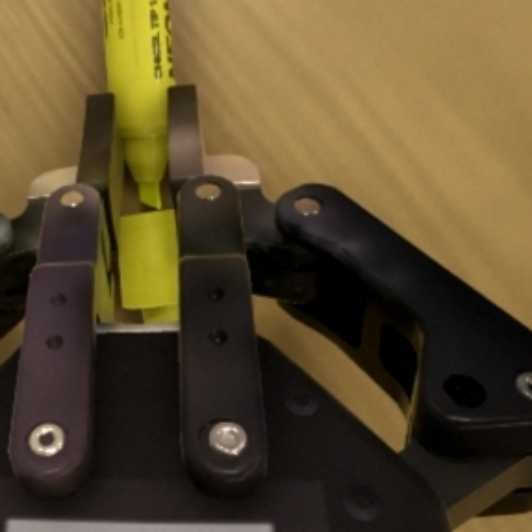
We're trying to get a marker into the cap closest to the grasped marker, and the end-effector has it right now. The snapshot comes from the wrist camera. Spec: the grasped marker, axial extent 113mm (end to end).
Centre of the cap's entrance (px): (145, 213)
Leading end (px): (154, 208)
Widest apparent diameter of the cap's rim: 52 px
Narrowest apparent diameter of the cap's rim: 1 px

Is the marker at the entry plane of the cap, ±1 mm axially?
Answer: Yes
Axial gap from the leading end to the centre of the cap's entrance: 0.9 mm
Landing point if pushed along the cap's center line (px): (154, 212)

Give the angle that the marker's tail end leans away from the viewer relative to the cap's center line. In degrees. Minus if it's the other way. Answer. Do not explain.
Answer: -12
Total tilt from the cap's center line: 13°
